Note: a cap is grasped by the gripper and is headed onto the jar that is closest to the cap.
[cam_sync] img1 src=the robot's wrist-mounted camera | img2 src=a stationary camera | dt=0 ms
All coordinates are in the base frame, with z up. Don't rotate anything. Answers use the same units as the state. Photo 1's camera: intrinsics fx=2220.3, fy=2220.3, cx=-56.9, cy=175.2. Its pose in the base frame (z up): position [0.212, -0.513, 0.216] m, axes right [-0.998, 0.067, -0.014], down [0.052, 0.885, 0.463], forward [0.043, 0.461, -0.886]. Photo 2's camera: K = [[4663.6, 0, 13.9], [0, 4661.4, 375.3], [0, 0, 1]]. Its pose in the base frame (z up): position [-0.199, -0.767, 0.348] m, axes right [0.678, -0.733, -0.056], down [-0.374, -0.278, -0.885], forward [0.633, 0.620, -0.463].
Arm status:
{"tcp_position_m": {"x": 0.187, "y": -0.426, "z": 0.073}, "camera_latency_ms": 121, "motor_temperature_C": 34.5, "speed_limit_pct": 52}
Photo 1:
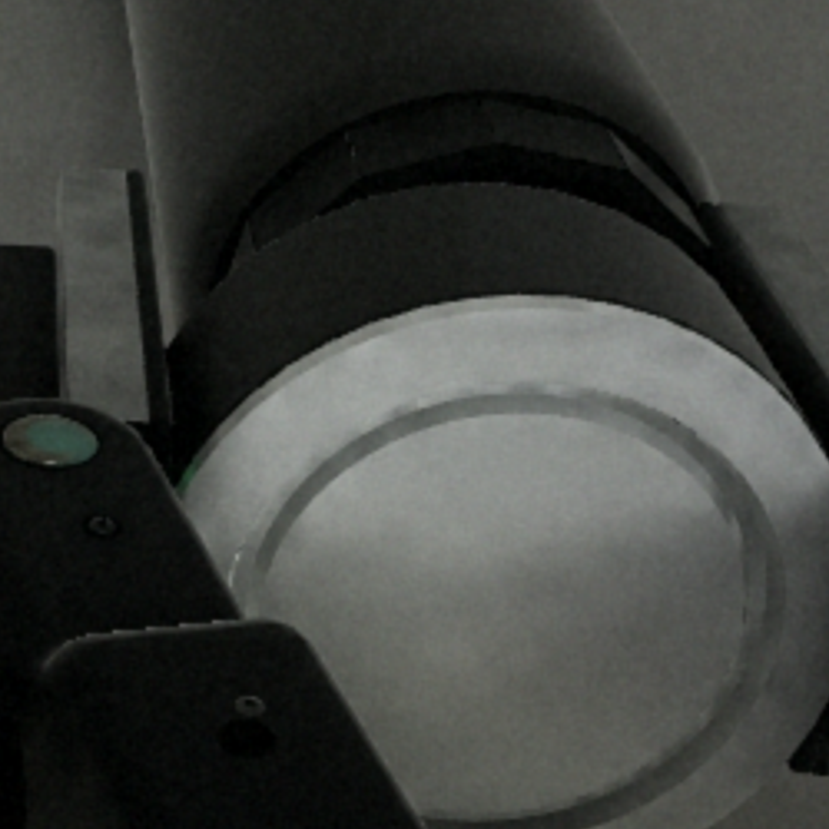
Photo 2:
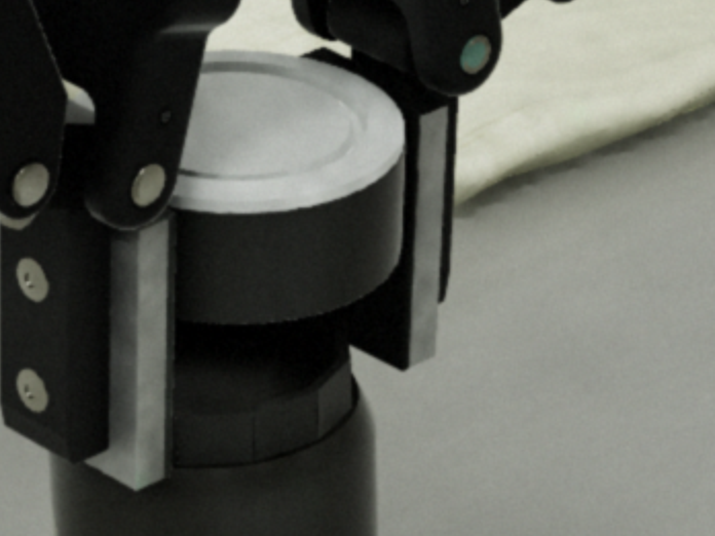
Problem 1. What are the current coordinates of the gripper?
{"x": 0.187, "y": -0.426, "z": 0.073}
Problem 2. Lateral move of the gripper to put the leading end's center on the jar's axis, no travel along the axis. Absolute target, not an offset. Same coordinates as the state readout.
{"x": 0.183, "y": -0.425, "z": 0.073}
